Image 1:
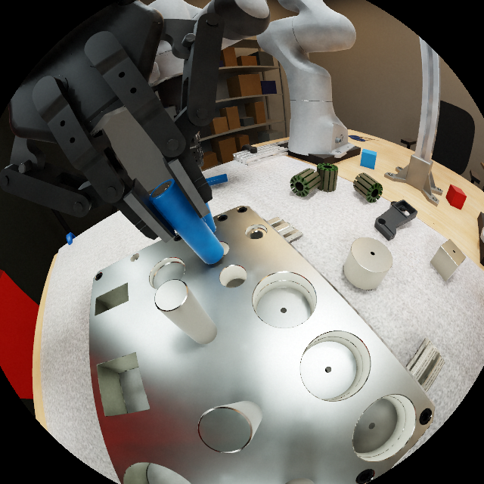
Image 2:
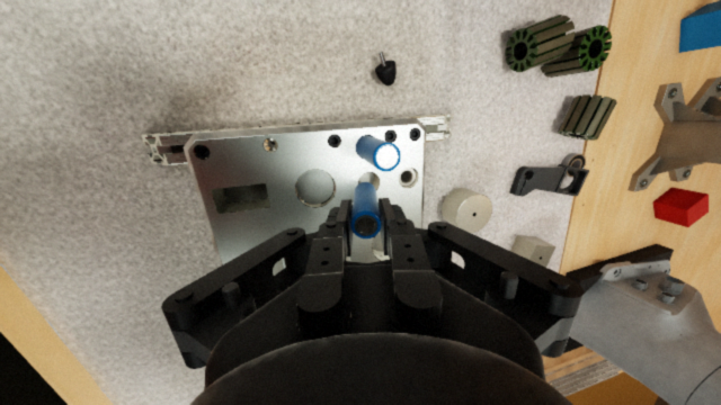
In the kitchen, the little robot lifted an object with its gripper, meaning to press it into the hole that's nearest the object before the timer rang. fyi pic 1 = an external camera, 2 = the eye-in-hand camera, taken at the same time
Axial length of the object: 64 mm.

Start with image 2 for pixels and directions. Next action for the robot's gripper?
Tilt the object's rear end 14° right, pivoting on its leading end. Move the object 4.2 mm right and 6.5 mm up in the image. Then push it straight in.
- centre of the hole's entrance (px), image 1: x=217, y=249
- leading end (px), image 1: x=213, y=254
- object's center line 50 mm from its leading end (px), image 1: x=174, y=206
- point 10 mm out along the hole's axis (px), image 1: x=214, y=240
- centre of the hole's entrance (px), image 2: x=369, y=183
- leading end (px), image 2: x=365, y=192
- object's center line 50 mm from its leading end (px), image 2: x=365, y=216
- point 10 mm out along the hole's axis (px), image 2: x=372, y=186
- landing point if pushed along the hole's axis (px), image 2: x=364, y=191
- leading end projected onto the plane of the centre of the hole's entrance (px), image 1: x=214, y=257
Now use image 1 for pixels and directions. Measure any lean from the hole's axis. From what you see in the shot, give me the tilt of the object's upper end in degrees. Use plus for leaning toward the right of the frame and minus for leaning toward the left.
-14°
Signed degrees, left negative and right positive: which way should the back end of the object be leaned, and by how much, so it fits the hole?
+14°
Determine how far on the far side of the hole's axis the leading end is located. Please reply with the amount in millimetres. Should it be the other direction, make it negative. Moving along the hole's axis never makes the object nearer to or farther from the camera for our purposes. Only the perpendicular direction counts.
-6.8
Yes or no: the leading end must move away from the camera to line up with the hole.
yes
